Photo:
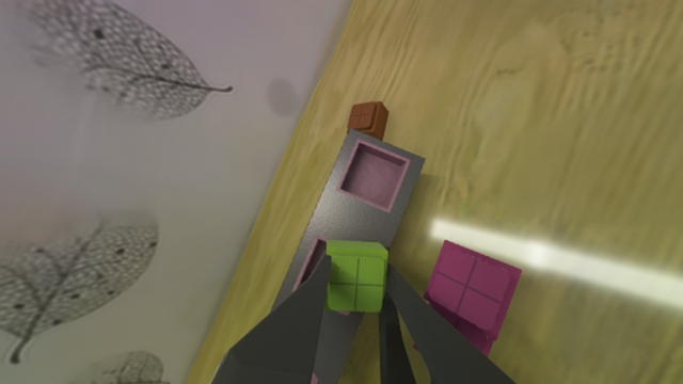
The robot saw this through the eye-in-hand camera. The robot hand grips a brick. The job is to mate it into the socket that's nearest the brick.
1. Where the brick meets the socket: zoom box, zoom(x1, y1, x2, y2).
zoom(250, 170, 430, 350)
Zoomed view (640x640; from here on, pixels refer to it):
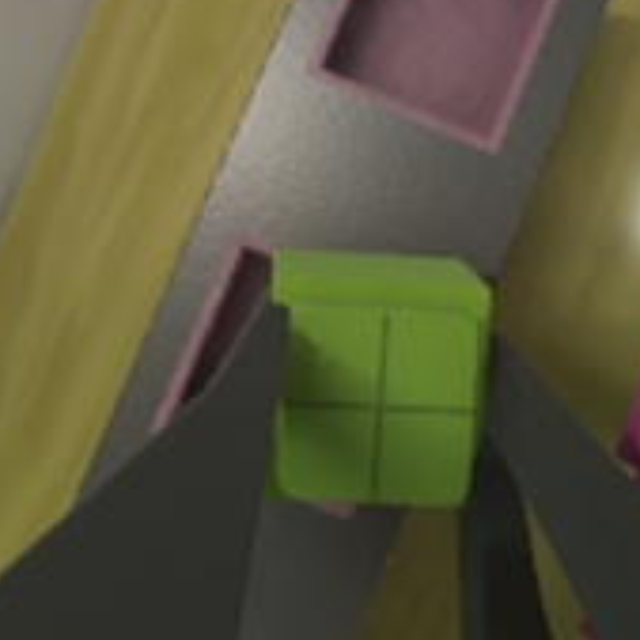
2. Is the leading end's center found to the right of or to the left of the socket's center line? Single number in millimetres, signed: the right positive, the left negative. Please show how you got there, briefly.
Leading end at (362, 348), socket at (292, 372)
Gap along the axis ≈ 12.0 mm
Pushed straight in, it lands at (359, 332)
Its miss has a component of 67.5 px to the right
Scale that way ≈ 5.45 px/mm
Offset = 67.5 / 5.45 = 12.4 mm
Answer: 12.4
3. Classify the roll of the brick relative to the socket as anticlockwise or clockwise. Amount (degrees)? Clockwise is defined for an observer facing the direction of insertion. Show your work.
Across its leading end, its midline runs from (268, 343) to (455, 353)
Matched to the socket, that would run from (275, 312) to (448, 383)
So it's rolled about 19° anticlockwise
Answer: 19° anticlockwise
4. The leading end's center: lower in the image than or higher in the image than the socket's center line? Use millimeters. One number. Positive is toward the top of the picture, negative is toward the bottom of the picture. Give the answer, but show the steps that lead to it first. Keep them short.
Leading end at (362, 348), socket at (292, 372)
Gap along the axis ≈ 12.0 mm
Pushed straight in, it lands at (359, 332)
Its miss has a component of 39.5 px toward the top of the picture
Scale that way ≈ 5.63 px/mm
Offset = 39.5 / 5.63 = 7.0 mm
Answer: 7.0
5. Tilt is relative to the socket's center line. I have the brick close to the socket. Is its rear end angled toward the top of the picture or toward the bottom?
Bottom
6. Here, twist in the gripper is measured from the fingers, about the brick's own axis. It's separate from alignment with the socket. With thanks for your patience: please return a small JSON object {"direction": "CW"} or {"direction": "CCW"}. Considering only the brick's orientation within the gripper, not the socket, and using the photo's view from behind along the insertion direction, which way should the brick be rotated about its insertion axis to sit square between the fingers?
{"direction": "CW"}
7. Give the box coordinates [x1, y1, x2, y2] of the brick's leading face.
[261, 248, 462, 447]
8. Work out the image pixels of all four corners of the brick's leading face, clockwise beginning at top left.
(274, 248), (462, 259), (449, 447), (261, 438)
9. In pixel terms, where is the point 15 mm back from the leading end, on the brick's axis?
(372, 382)
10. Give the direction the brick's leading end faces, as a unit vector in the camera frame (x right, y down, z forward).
[-0.05, 0.01, 1.00]
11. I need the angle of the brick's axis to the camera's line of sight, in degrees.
19
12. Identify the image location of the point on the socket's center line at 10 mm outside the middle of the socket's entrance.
(289, 387)
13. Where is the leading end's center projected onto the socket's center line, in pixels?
(288, 391)
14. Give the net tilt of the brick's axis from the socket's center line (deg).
7
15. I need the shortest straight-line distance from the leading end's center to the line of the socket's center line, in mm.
14.2
